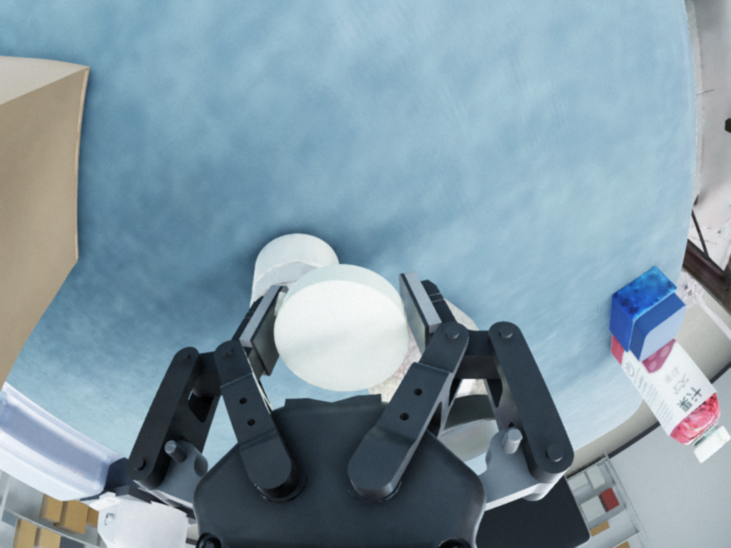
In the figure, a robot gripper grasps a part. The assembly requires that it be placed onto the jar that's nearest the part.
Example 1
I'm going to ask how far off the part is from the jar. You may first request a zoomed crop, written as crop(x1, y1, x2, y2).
crop(200, 170, 540, 510)
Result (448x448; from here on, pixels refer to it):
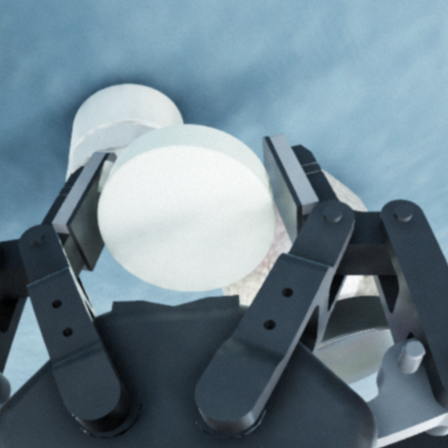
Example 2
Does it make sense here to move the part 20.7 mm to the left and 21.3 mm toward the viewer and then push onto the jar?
No. That move goes the wrong way. Tilt the part's rear end 10 deg to the right and 13 deg away from the viewer, pivoting on its leading end. Move the part 20.7 mm to the left and 21.3 mm away from the viewer. Then push it straight on.
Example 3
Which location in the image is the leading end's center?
(189, 199)
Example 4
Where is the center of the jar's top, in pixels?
(130, 196)
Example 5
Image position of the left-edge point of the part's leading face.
(108, 198)
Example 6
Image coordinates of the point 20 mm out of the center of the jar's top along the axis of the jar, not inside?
(132, 234)
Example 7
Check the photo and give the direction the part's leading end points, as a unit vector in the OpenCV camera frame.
[0.02, -0.42, 0.91]
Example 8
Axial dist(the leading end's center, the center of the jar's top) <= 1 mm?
no
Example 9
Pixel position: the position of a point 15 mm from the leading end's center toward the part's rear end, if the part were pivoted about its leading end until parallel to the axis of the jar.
(195, 233)
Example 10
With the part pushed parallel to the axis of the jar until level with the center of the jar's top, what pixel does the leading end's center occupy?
(180, 149)
